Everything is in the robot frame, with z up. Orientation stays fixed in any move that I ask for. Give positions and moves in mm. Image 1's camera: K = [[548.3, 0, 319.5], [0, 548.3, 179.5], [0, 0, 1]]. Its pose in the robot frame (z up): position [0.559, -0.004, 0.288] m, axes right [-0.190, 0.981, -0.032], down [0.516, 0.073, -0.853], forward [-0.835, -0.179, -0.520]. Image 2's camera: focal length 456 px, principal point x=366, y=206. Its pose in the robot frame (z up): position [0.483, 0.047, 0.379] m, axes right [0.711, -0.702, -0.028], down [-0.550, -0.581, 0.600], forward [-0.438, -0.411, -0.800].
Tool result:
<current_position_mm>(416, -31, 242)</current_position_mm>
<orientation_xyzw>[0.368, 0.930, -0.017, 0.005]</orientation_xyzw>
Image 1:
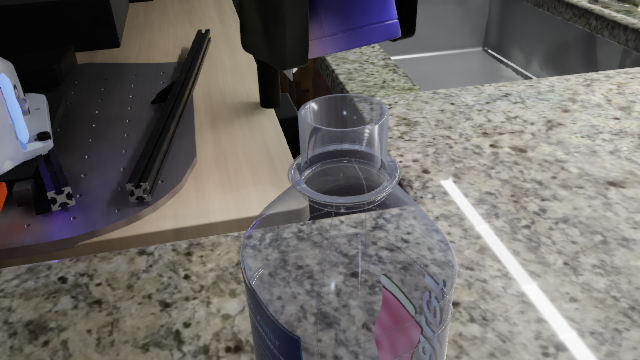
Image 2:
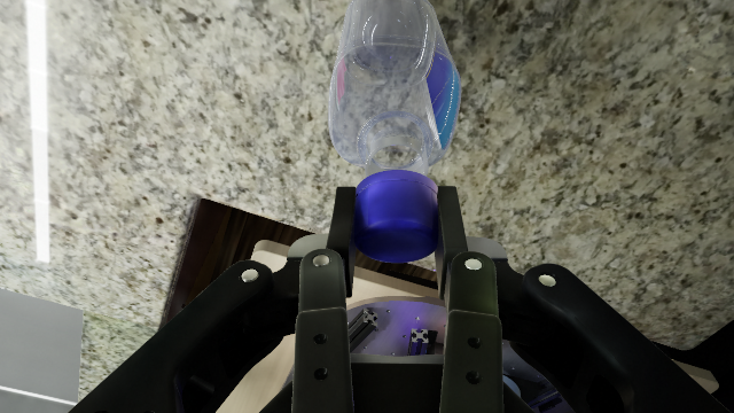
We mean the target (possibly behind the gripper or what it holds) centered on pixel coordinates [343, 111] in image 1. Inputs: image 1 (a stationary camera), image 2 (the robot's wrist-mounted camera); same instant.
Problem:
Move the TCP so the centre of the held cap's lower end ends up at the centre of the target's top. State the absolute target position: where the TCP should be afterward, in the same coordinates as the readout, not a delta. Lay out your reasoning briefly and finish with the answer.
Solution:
Now at (416, -31, 242)
Move by (0, 0, -17)
x: 416 + 0 = 416
y: -31 + 0 = -31
z: 242 - 17 = 225
Answer: (416, -31, 225)
